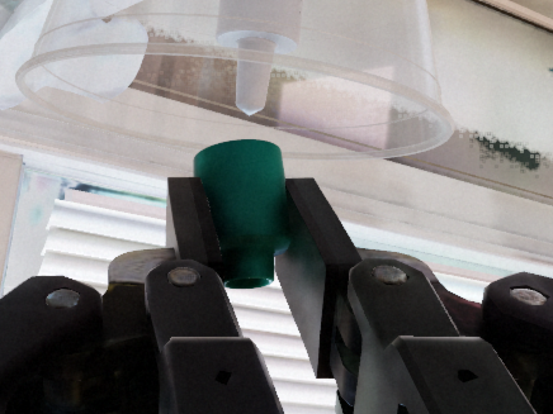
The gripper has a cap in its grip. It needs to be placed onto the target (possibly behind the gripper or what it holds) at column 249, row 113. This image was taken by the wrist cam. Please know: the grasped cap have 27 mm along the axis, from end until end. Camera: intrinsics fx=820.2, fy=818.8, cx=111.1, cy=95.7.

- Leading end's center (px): (236, 154)
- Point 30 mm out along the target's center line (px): (232, 256)
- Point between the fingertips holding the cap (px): (237, 220)
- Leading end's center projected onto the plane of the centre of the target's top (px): (241, 112)
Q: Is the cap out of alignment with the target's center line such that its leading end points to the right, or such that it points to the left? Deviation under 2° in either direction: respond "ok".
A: Left
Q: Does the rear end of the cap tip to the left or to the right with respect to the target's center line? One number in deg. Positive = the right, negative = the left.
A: 10
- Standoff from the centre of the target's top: 9.0 mm
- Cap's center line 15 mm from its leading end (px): (242, 223)
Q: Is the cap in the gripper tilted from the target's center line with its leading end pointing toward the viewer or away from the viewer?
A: Away
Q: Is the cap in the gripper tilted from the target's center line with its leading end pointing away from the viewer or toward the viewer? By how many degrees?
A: Away, 13°
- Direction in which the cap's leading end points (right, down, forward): [-0.01, -0.89, 0.45]
